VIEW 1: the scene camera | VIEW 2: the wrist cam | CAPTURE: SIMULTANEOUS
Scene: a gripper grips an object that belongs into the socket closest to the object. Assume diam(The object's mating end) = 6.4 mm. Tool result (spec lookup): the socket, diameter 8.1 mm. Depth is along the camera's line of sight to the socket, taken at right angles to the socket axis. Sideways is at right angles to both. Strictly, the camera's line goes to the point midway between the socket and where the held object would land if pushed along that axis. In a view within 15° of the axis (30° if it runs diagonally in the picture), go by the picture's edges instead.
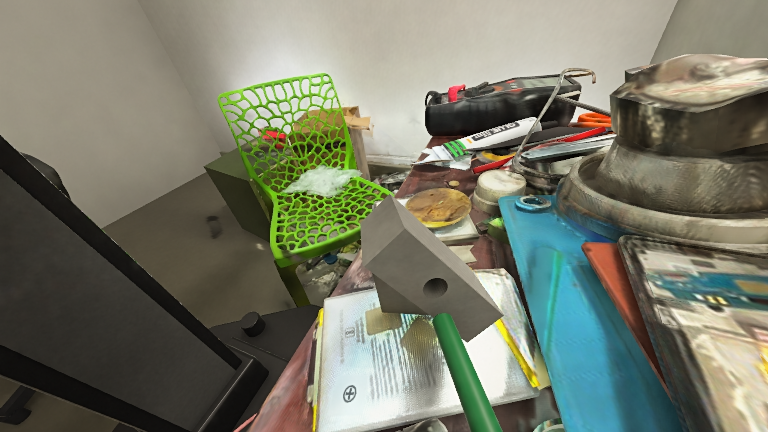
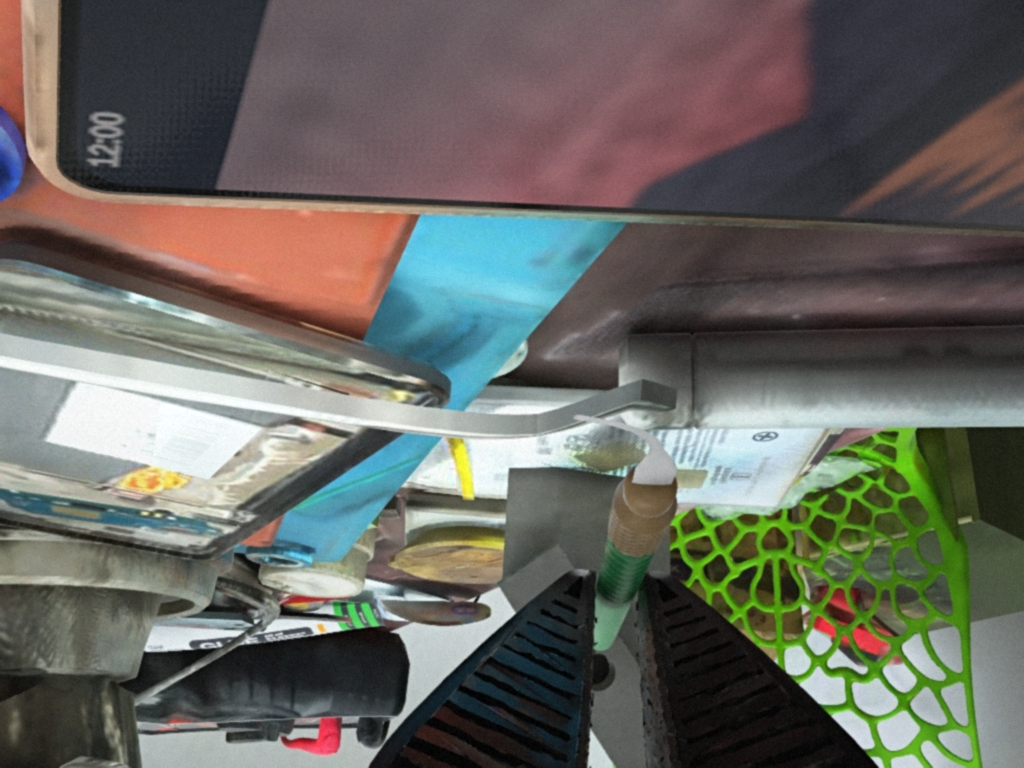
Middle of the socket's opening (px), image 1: [435, 288]
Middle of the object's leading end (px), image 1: [441, 318]
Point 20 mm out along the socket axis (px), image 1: [459, 342]
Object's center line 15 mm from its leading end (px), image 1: [461, 367]
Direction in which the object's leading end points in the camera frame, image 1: [-0.15, -0.51, 0.85]
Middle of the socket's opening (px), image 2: [597, 672]
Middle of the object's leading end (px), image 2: [600, 636]
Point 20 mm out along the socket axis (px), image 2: [602, 677]
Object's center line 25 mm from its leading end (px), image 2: [604, 621]
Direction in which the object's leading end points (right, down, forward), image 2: [0.04, 0.35, 0.93]
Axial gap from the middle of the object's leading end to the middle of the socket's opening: 4.9 mm
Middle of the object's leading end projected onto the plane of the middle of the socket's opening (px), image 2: [599, 636]
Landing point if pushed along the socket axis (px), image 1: [436, 307]

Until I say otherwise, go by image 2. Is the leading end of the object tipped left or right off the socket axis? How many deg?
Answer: 1° right

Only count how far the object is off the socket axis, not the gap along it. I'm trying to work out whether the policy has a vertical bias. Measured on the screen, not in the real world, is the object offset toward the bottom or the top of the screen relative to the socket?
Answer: Top

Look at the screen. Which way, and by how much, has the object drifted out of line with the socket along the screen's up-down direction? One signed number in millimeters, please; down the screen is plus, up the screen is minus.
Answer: -8.0 mm

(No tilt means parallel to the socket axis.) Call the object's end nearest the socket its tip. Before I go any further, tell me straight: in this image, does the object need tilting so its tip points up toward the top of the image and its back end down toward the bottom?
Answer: Yes

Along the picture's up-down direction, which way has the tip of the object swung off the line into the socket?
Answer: Downward

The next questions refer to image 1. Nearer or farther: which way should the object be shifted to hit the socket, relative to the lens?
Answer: Nearer

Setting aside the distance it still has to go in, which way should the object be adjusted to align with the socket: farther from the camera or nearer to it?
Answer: Nearer

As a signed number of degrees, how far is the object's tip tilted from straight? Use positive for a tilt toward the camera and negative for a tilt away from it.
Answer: +7°

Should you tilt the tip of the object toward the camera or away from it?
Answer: away
